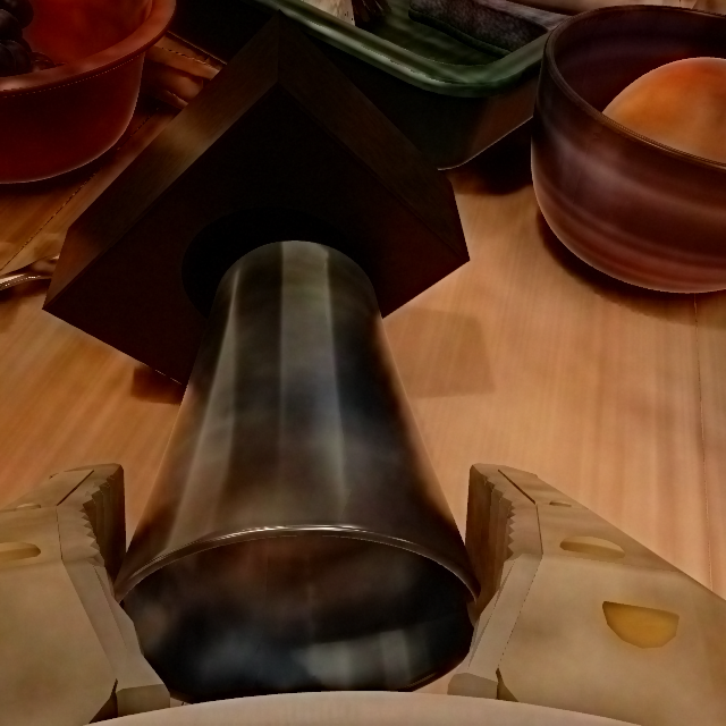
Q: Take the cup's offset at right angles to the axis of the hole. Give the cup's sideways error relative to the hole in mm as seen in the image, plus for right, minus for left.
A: +7 mm
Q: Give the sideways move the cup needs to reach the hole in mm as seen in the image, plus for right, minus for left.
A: -7 mm
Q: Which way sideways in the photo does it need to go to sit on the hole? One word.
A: left
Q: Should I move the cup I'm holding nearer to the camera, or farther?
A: I should move it nearer.
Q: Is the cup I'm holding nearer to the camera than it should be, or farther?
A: It's farther than it should be.
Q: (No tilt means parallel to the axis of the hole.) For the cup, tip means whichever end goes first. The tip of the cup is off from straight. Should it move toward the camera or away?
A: toward
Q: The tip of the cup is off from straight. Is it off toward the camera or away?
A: away
